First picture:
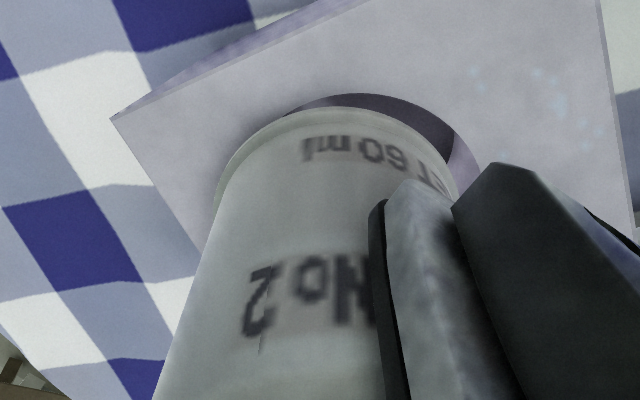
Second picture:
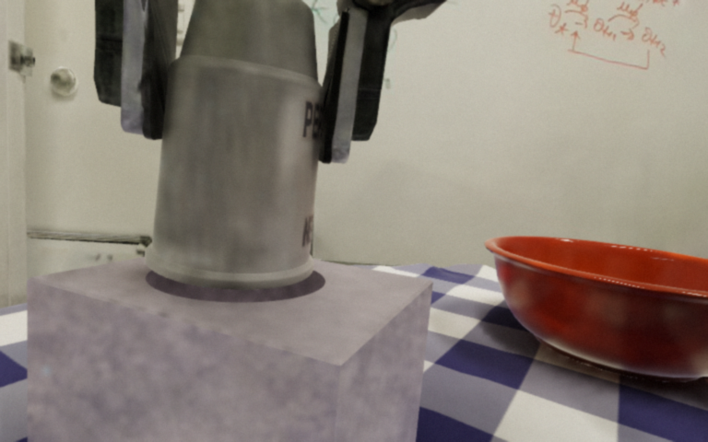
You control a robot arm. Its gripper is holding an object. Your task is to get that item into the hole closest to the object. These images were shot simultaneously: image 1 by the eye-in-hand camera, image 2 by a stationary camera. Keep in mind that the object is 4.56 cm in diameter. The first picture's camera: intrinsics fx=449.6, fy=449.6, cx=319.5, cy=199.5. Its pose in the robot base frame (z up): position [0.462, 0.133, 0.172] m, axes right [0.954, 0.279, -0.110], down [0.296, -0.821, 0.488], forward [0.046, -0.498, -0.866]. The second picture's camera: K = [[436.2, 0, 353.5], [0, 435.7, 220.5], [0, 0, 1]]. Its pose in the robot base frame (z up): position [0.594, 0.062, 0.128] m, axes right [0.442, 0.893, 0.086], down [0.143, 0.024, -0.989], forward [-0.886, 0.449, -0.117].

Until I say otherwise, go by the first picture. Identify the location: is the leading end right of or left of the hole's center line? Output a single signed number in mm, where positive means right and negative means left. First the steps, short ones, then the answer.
Leading end at (335, 222), hole at (357, 213)
Gap along the axis ≈ 3.3 mm
Pushed straight in, it lands at (337, 213)
Its miss has a component of 20.6 px left
Scale that way ≈ 5.12 px/mm
Offset = 20.6 / 5.12 = 4.0 mm
Answer: -4.0
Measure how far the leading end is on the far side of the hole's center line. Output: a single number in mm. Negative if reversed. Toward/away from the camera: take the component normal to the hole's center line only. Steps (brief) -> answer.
The first picture: leading end at (335, 222), hole at (357, 213)
The second picture: leading end at (233, 261), hole at (240, 275)
Let g be the gap along the axis, d the offset away from the first picture's camera, and s the offset to the right in the first picture
s ≈ -4.0 mm
In the first picture it looks 2.0 mm out along the axis: 0.52 g + 0.86 d + 0.04 s = 2.0
In the second picture it looks 4.1 mm out along the axis: 0.97 g - 0.11 d - 0.23 s = 4.1
Solving: g = 3.3 mm, d = 0.5 mm
Answer: 0.5
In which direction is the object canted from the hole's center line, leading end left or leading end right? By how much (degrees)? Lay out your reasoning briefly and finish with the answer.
Leading end at (335, 222)
30 mm back along its center line: (338, 345)
If it were straight, that would be at (317, 343)
The difference has a component of 20.7 px right
At about 7.6 px/mm, that's 20.7 / 7.6 = 2.7 mm
Its rear end leans asin(2.7 / 30) = 5° that way, so its leading end points left
Answer: 5° left
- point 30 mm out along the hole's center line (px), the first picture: (349, 326)
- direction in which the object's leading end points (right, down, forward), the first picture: [0.02, -0.50, 0.87]
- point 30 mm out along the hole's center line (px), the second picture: (246, 168)
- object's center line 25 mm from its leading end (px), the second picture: (241, 174)
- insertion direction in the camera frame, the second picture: [-0.09, 0.99, 0.12]
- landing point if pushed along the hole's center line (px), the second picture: (232, 272)
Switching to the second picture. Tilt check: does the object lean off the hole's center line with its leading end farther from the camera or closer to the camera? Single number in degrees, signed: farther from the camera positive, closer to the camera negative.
5
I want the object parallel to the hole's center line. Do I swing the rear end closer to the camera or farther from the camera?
farther
